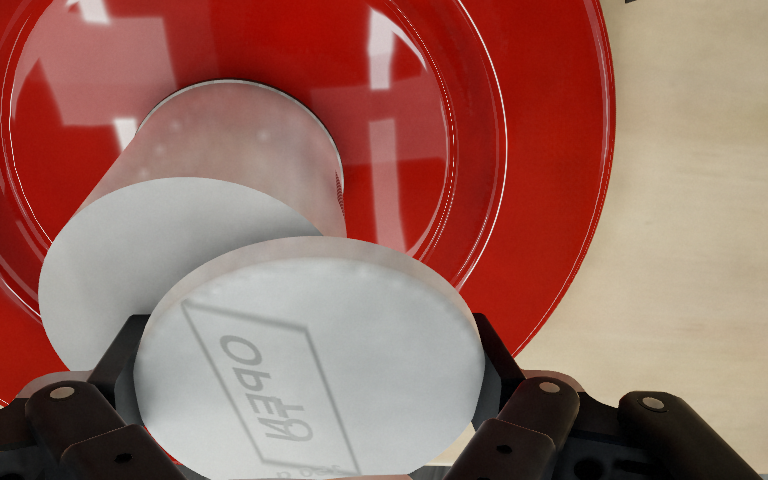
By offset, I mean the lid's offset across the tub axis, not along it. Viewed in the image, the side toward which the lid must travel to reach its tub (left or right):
Left

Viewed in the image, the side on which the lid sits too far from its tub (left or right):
Right

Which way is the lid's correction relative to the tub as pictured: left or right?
Left

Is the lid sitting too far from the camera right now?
Yes

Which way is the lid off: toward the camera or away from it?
Away from the camera, 4.6 mm.

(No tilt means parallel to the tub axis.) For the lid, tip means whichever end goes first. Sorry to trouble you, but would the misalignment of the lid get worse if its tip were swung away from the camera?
No

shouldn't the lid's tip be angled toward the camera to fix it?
no
